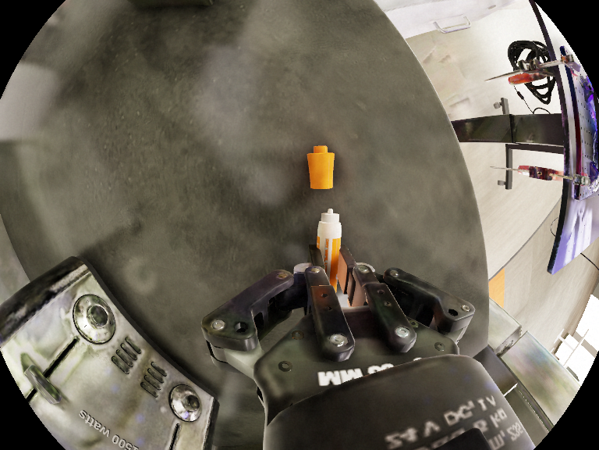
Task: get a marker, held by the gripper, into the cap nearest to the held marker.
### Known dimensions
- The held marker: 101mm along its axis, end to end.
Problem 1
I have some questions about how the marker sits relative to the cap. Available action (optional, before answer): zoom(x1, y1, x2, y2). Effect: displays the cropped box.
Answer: zoom(290, 150, 410, 270)
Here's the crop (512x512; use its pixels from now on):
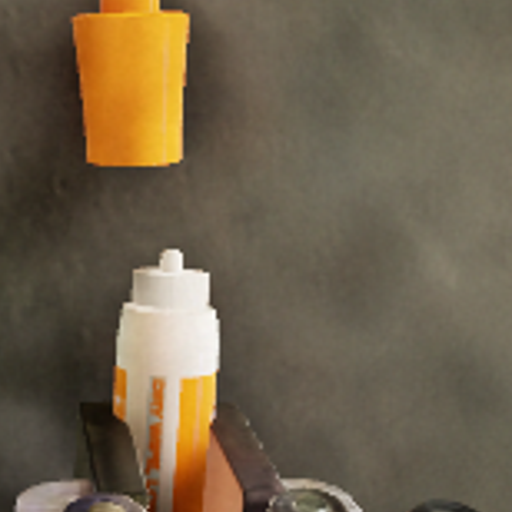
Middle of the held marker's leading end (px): (172, 249)
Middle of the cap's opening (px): (134, 159)
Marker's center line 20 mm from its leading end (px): (166, 366)
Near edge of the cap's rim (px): (133, 165)
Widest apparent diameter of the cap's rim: 85 px
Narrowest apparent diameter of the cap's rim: 12 px
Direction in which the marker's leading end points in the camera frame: [0.04, -0.99, -0.15]
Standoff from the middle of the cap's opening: 15.1 mm
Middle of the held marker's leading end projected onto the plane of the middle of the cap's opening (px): (171, 159)
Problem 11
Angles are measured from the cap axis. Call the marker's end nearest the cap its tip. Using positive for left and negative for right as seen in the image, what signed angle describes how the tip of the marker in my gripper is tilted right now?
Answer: -3°
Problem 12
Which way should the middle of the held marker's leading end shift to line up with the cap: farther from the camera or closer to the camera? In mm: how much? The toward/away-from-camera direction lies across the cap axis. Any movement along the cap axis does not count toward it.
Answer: Hard to tell from this view: somewhere between 10.0 mm closer and 6.0 mm farther. A closer look or another angle would help.
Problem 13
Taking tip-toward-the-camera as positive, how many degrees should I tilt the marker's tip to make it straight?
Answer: 9 degrees
